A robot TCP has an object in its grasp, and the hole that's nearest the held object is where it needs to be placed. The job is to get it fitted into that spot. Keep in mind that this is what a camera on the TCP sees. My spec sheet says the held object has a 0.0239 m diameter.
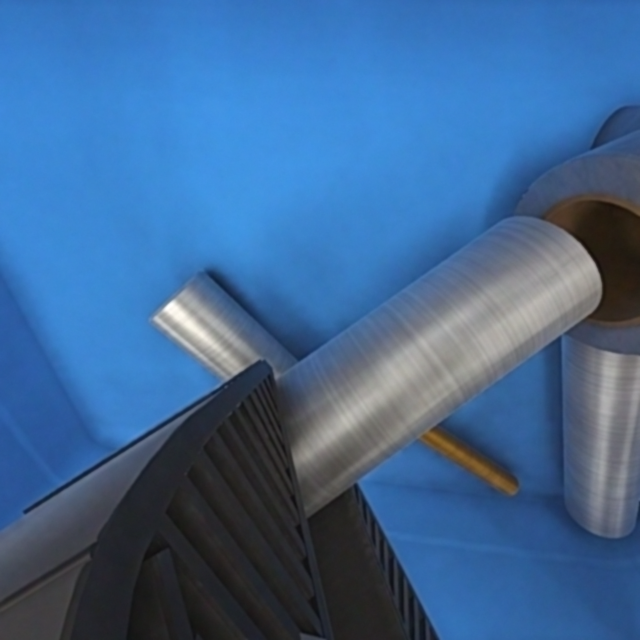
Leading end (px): (540, 266)
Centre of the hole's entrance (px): (589, 263)
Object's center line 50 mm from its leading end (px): (335, 412)
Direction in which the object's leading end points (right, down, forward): [0.82, -0.57, 0.04]
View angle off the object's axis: 55°
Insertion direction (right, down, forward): [0.91, -0.41, 0.10]
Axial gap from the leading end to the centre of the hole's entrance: 9 mm
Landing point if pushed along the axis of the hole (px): (578, 249)
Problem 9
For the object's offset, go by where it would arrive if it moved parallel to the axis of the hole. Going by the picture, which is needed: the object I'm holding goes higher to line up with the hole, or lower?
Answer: lower
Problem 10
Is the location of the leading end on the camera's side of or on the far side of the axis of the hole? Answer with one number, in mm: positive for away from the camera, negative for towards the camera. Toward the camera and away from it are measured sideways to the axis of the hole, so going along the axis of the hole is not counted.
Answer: 0
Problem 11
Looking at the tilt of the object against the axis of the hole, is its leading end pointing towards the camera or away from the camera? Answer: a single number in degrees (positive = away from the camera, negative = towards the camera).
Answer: -5
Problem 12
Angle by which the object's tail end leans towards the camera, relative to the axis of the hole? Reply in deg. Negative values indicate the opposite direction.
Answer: -5
